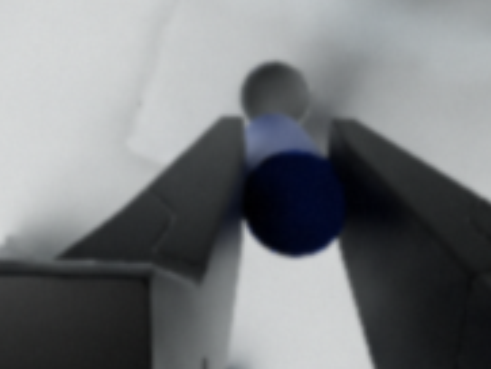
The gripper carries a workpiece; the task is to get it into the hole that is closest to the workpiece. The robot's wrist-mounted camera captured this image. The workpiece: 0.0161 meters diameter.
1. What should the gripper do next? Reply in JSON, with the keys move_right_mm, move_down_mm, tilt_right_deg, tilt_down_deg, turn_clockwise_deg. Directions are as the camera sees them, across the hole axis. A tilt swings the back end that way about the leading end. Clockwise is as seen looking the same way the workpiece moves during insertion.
{"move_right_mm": 0.6, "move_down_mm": -11.7, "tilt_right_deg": -6, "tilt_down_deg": -3, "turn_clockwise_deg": 0}
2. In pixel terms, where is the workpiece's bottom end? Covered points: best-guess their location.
[273, 147]
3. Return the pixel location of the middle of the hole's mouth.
[276, 96]
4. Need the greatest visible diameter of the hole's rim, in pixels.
72 px
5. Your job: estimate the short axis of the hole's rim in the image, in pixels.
71 px
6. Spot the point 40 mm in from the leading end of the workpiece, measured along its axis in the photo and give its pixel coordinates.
[289, 190]
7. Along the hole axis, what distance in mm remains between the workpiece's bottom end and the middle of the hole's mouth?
Can't tell exactly from nearly end-on: about 0 to 10 mm. A side view would settle it.
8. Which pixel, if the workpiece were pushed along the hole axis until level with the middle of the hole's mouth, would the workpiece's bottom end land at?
[274, 147]
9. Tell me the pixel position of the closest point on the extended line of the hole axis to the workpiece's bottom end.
[275, 97]
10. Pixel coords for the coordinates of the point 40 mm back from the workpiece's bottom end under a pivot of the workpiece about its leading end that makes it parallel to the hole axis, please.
[263, 177]
